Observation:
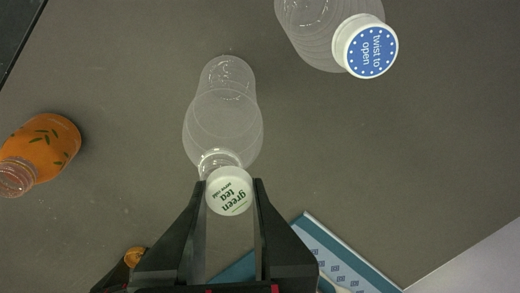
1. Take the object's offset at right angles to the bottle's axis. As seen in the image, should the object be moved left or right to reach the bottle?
Left
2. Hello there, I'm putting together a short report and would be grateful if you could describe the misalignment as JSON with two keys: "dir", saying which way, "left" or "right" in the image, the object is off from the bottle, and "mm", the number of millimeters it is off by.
{"dir": "right", "mm": 7.0}
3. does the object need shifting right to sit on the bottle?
no
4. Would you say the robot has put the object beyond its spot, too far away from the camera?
No
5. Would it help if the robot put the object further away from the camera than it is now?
Yes
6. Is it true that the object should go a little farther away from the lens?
Yes
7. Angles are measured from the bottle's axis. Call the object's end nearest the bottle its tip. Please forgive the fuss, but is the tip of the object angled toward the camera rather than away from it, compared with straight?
No
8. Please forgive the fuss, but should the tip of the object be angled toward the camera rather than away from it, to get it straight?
Yes
